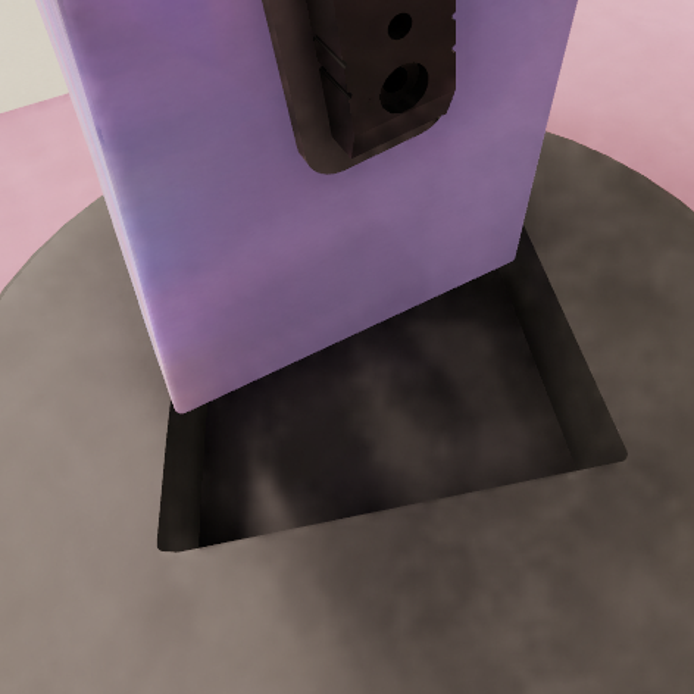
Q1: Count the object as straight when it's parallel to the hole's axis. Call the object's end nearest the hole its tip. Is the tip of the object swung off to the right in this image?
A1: No.
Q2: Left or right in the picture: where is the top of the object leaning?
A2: Right
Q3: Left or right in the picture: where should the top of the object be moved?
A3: Left
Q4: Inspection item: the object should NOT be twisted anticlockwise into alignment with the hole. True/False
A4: True
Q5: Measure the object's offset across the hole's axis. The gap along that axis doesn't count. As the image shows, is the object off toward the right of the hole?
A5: No
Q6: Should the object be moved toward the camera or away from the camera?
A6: toward the camera
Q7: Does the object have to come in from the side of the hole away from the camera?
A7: Yes
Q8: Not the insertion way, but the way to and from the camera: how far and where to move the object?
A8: 29 mm closer to the camera
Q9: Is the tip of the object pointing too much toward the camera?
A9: No
